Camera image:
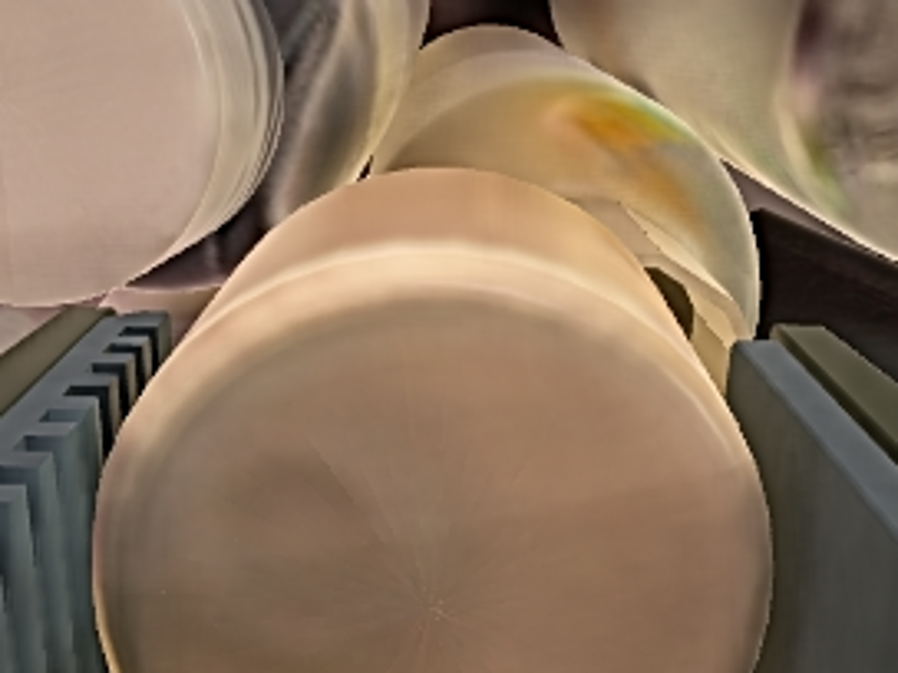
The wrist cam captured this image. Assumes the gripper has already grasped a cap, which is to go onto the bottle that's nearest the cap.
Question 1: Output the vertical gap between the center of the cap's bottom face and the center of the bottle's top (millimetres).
20.9
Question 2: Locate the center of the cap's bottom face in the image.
[441, 417]
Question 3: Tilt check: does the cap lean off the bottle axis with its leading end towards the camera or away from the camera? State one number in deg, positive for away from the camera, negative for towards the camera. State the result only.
1.4
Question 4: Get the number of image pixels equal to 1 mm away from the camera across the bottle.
9.3
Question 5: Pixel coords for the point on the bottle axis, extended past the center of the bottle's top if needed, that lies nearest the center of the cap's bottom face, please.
[635, 502]
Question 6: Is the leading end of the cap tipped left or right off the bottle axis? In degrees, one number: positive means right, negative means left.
0.7
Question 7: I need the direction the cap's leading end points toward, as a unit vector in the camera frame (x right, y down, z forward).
[0.00, -0.37, 0.93]
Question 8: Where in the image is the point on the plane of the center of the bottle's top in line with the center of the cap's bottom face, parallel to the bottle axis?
[437, 343]
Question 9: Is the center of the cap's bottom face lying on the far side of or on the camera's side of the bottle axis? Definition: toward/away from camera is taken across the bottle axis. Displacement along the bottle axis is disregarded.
Camera's side
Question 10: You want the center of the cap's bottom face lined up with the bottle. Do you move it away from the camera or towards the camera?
Away
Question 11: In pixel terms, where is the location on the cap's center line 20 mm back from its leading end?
[440, 518]
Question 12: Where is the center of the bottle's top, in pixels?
[600, 416]
